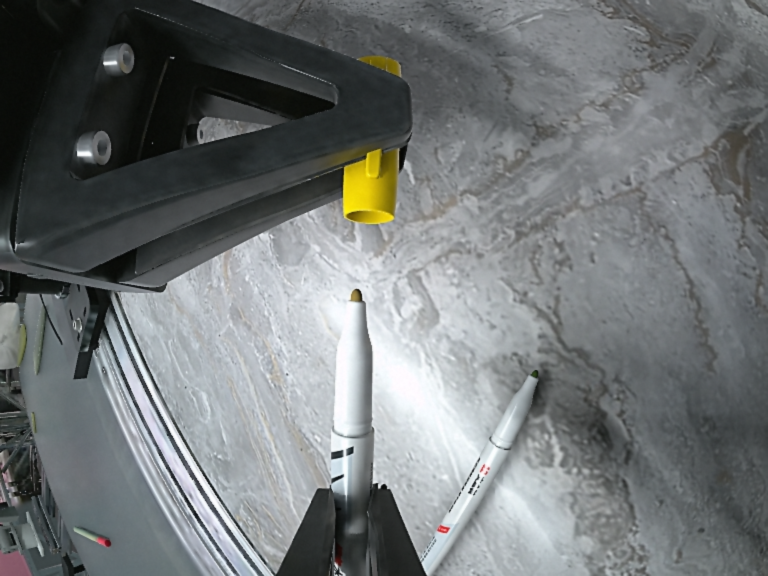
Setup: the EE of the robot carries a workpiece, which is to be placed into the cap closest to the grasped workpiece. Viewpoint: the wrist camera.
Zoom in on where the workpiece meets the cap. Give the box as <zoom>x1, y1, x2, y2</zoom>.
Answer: <zoom>170, 140, 480, 450</zoom>
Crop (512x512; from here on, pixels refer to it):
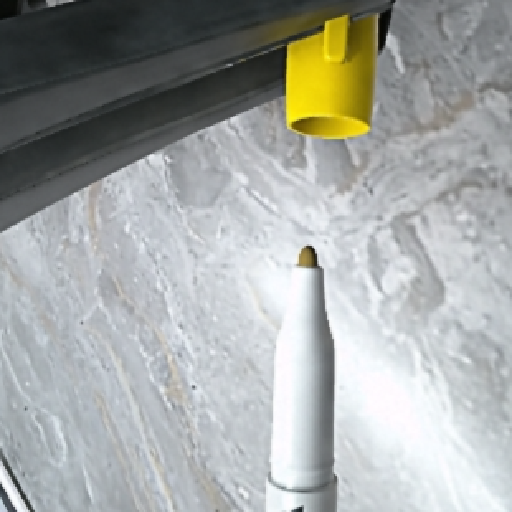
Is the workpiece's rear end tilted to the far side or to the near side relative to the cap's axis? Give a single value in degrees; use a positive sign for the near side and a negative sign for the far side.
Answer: -9
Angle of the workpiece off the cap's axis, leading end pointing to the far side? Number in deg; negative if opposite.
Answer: -9
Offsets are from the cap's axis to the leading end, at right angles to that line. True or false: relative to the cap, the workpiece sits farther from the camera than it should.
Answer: True
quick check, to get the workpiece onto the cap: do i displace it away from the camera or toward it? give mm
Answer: toward the camera, 3.2 mm
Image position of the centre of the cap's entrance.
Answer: x=328, y=127
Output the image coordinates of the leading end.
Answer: x=308, y=245
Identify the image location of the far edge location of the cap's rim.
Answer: x=328, y=137
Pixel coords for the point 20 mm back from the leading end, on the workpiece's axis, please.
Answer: x=303, y=393
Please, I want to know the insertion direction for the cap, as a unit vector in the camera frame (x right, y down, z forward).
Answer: [0.03, -0.99, 0.10]
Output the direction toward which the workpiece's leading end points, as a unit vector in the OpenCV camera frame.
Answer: [0.04, -1.00, -0.06]
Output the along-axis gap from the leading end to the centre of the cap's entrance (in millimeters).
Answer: 15.0
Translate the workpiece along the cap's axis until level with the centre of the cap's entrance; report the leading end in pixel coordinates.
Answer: x=313, y=133
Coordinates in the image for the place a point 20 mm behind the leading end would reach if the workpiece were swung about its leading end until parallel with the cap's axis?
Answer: x=303, y=398
